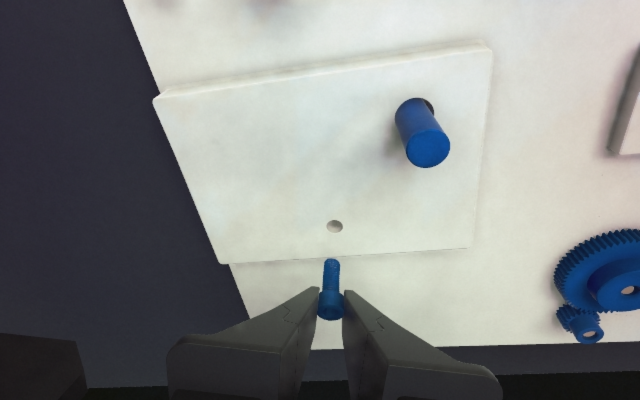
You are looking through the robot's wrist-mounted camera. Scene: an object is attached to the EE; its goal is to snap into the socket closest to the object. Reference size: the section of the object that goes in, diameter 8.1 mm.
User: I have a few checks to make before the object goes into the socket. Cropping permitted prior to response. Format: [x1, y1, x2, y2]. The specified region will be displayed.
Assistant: [280, 210, 420, 350]
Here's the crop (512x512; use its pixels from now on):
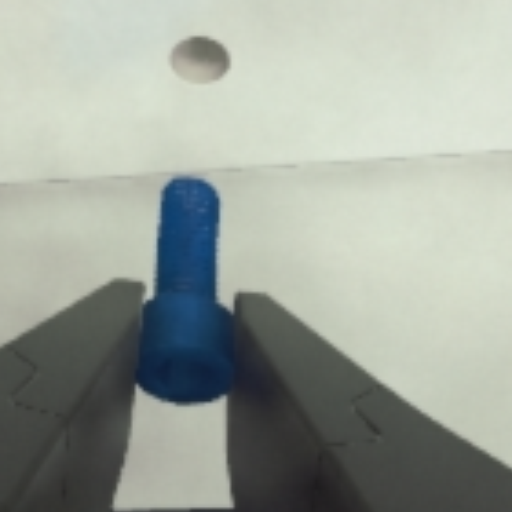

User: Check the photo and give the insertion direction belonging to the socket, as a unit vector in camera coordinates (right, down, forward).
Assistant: [0.07, -0.55, 0.83]

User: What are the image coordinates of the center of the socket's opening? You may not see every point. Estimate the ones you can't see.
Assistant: (199, 61)

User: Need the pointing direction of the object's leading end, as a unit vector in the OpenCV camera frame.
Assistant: [0.06, -0.63, 0.78]

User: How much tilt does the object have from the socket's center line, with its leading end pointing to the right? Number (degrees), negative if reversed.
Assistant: -1

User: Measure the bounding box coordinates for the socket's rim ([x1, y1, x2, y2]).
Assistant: [170, 38, 228, 84]

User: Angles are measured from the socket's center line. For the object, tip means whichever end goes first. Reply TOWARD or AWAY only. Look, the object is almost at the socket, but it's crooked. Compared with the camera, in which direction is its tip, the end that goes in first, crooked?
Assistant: TOWARD

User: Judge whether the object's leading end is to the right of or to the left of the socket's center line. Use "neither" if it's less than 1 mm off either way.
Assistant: neither

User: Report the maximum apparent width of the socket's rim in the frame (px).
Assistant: 59 px

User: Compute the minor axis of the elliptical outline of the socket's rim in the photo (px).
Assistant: 47 px

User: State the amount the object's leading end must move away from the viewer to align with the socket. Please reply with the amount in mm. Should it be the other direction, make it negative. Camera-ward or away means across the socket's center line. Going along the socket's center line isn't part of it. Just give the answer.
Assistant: -1.8

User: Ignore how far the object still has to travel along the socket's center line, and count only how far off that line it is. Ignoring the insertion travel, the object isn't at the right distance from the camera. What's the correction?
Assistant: Bring it closer to the camera.

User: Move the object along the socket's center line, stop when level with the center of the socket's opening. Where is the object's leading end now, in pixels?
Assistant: (198, 70)

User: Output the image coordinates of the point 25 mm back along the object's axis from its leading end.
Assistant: (185, 356)

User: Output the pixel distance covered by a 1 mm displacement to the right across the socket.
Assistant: 6.5

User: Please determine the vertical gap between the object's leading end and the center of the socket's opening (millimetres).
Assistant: 27.6 mm
